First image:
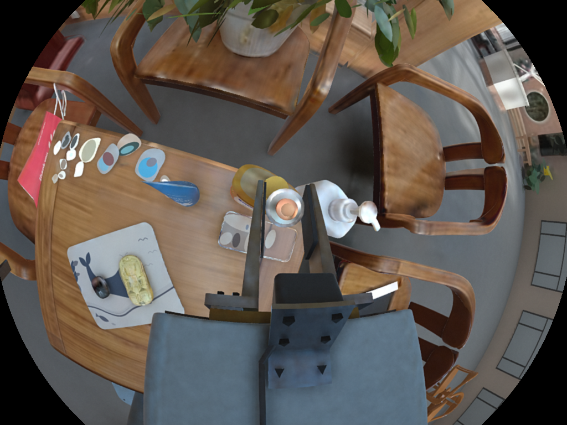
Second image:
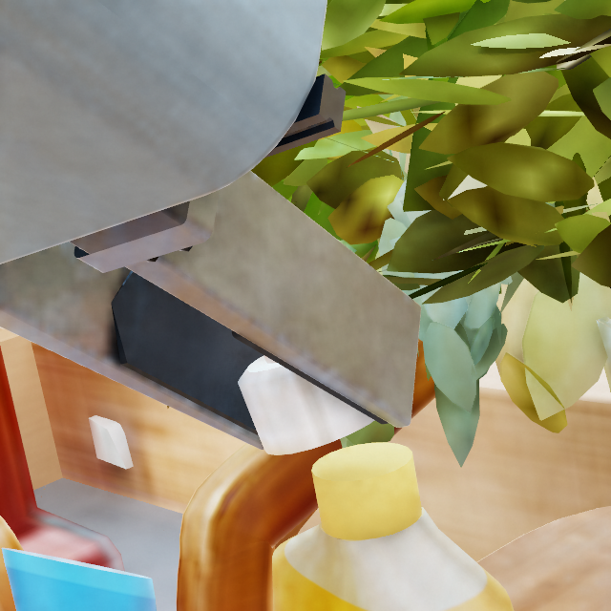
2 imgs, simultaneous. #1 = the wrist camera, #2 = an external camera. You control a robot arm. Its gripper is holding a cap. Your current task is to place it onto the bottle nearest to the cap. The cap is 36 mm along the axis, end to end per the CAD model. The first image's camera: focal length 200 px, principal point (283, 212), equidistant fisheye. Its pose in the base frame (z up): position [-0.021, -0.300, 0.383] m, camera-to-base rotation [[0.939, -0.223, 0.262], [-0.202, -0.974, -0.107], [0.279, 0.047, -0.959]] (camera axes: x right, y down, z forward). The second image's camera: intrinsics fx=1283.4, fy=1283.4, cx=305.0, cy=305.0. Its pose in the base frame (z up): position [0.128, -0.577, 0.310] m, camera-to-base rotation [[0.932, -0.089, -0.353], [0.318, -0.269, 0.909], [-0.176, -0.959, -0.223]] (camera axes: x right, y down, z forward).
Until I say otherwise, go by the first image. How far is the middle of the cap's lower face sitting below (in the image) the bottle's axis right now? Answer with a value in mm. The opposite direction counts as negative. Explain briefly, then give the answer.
Leading end at (283, 206), bottle at (276, 189)
Gap along the axis ≈ 15.6 mm
Pushed straight on, it lands at (278, 206)
Its miss has a component of 17.4 px toward the bottom of the picture
Scale that way ≈ 1.06 px/mm
Offset = 17.4 / 1.06 = 16.4 mm
Final answer: 16.4
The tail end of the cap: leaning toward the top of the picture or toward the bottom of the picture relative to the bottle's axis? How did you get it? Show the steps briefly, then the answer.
Leading end at (283, 206)
30 mm back along its center line: (286, 209)
If it were straight, that would be at (294, 207)
The difference has a component of 1.6 px toward the bottom of the picture
At about 1.39 px/mm, that's 1.6 / 1.39 = 1.2 mm
Its tail end leans asin(1.2 / 30) = 2° that way, so its leading end points toward the top of the picture
Final answer: Down
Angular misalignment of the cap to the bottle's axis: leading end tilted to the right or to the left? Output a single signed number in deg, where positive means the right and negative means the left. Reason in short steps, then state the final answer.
Leading end at (283, 206)
30 mm back along its center line: (286, 209)
If it were straight, that would be at (294, 207)
The difference has a component of 7.7 px to the left
At about 1.32 px/mm, that's 7.7 / 1.32 = 5.8 mm
Its tail end leans asin(5.8 / 30) = 11° that way, so its leading end points to the right
Final answer: 11
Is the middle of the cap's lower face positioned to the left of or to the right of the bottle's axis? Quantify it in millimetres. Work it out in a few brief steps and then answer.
Leading end at (283, 206), bottle at (276, 189)
Gap along the axis ≈ 15.6 mm
Pushed straight on, it lands at (278, 206)
Its miss has a component of 2.7 px to the right
Scale that way ≈ 1.03 px/mm
Offset = 2.7 / 1.03 = 2.6 mm
Final answer: Right, 2.6 mm
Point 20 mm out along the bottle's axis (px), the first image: (281, 187)
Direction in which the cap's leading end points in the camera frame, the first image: [-0.09, -0.09, 0.99]
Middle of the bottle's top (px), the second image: (361, 461)
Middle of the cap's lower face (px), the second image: (327, 425)
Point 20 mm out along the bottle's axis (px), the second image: (348, 384)
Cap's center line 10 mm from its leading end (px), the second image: (311, 386)
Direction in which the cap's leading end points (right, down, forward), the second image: [0.36, 0.92, 0.15]
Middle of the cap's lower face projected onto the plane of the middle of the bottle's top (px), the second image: (338, 488)
